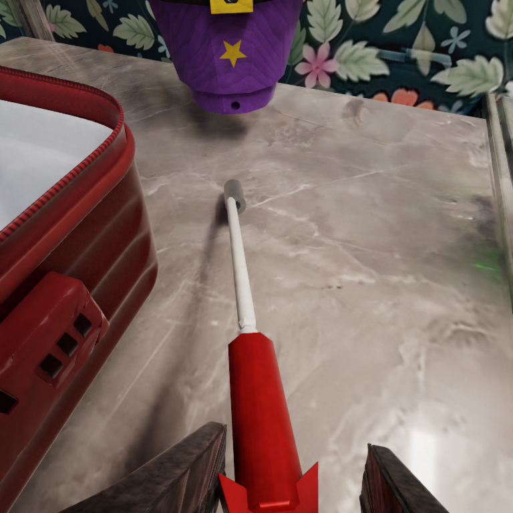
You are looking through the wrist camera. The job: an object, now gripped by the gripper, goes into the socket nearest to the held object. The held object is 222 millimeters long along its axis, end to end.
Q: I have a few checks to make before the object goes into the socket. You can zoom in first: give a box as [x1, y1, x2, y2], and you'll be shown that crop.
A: [190, 140, 290, 240]
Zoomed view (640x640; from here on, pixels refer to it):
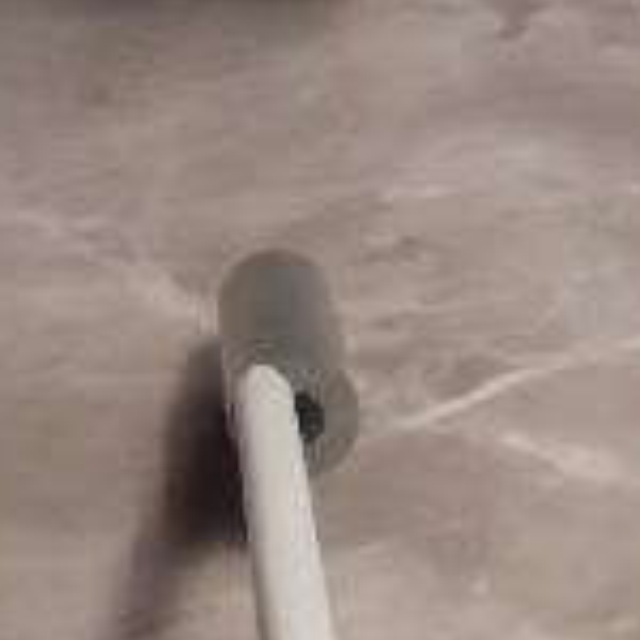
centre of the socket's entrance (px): (295, 420)
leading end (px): (259, 372)
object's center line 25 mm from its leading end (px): (270, 451)
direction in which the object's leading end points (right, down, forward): [-0.11, -0.47, 0.88]
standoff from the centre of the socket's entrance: 2.0 mm
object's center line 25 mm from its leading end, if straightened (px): (272, 466)
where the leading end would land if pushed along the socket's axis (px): (259, 365)
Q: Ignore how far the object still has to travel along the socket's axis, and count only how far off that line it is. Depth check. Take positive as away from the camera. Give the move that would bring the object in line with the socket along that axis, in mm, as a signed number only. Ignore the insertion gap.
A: +7.1
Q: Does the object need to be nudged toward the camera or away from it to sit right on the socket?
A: Away from it
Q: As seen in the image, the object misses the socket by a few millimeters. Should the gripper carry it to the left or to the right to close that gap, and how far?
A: To the right, 3.1 mm
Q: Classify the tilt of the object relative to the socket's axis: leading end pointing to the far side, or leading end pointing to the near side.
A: far side
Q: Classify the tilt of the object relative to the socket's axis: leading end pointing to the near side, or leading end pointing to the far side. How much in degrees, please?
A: 3.7 degrees to the far side
